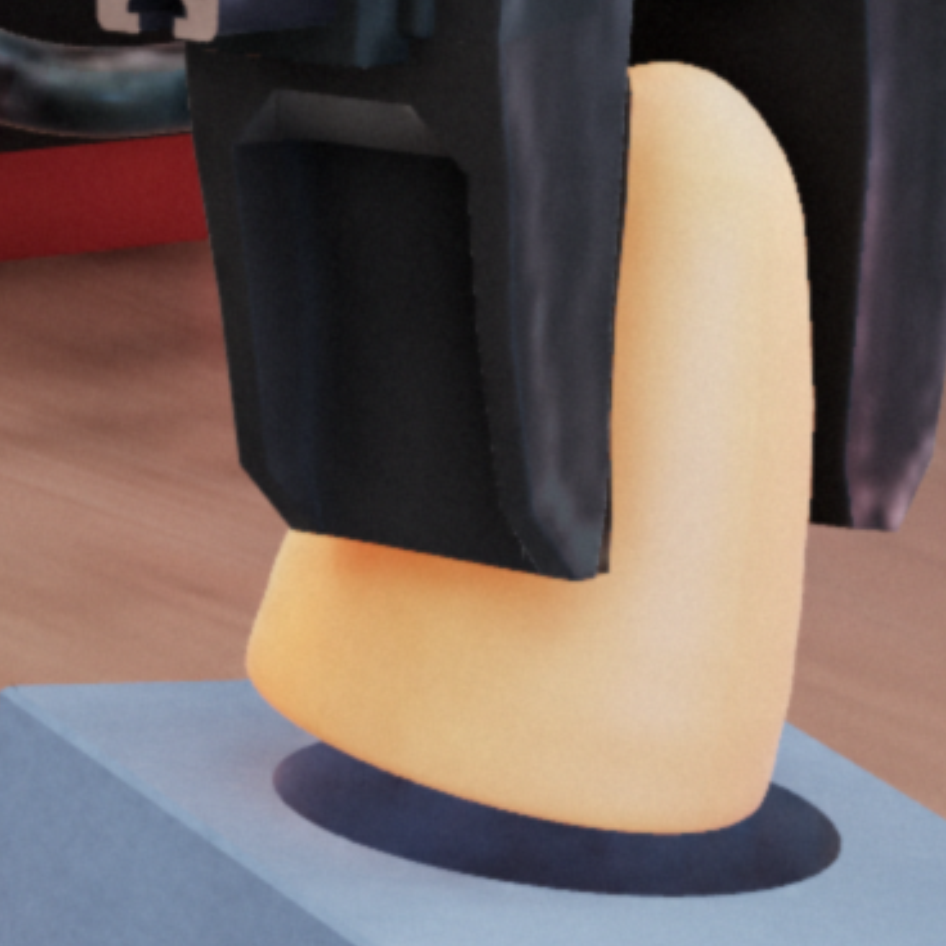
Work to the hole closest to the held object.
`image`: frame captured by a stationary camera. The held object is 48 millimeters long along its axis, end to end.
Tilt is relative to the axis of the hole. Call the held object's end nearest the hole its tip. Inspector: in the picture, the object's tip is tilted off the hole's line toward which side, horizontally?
Left

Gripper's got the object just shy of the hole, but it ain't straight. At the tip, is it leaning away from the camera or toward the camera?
Away

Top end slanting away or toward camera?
toward

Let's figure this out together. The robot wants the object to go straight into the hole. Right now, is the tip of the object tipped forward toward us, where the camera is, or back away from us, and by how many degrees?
Back away from us, 1.8 degrees.

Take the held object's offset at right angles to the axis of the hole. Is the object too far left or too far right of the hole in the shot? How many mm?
Left, 4 mm

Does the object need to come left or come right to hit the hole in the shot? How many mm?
Right, 4 mm
